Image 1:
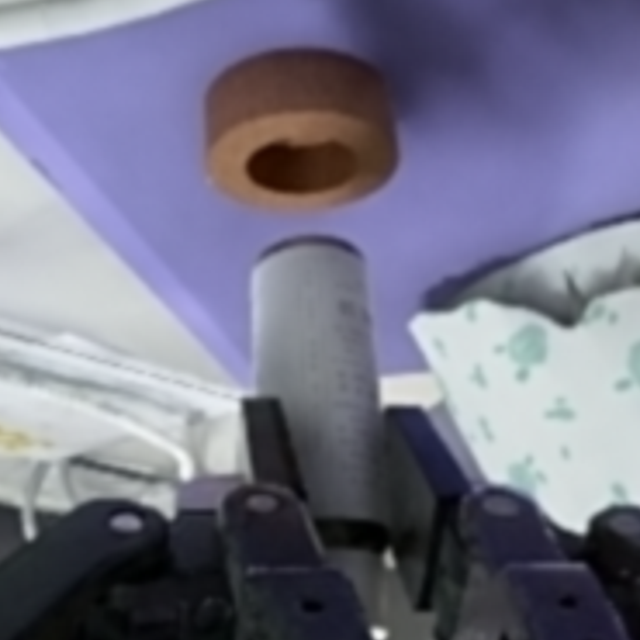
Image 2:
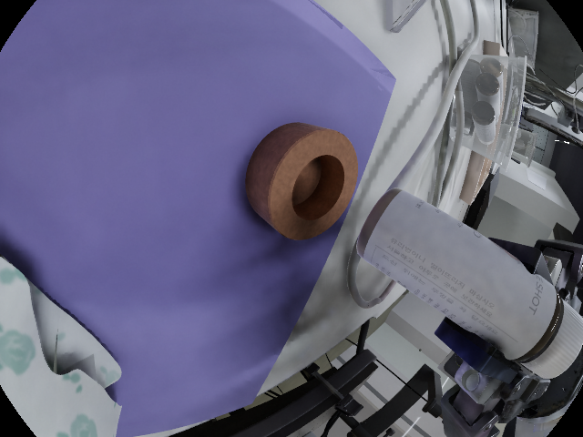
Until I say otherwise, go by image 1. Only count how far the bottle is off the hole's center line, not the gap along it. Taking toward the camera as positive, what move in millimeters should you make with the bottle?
-2 mm
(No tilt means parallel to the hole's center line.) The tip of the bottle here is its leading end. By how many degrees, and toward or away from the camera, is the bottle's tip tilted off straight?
9 degrees, away from the camera.
